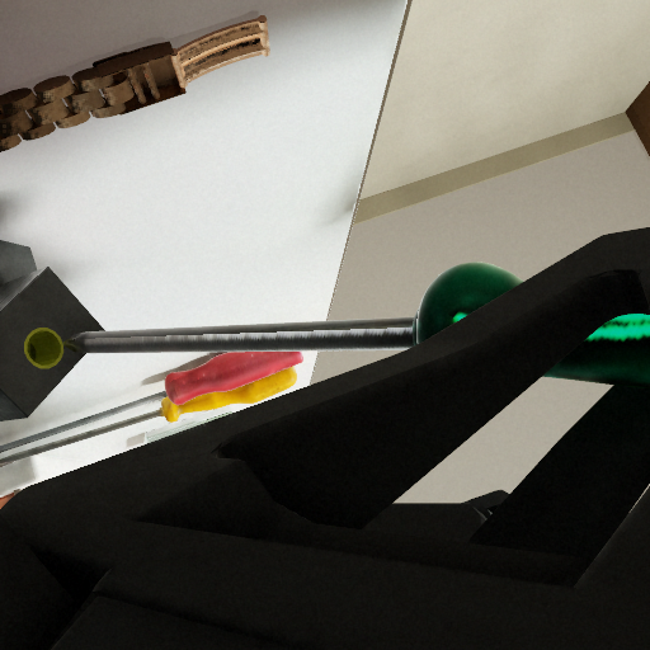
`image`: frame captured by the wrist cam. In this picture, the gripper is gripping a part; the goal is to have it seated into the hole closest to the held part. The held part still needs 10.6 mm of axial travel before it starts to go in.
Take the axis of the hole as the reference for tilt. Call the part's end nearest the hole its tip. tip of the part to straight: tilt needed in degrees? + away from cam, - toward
-3°
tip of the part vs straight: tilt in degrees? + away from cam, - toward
+3°
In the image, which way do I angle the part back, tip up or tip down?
Tip down
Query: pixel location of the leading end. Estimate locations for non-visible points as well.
(63, 343)
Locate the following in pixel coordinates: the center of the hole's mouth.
(44, 348)
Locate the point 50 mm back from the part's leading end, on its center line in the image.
(173, 340)
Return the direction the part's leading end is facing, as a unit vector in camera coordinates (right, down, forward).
[-0.72, 0.03, 0.69]
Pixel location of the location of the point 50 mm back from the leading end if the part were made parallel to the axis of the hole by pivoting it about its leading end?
(176, 315)
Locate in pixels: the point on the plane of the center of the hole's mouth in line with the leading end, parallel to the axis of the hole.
(44, 348)
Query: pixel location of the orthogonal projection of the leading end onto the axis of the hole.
(63, 343)
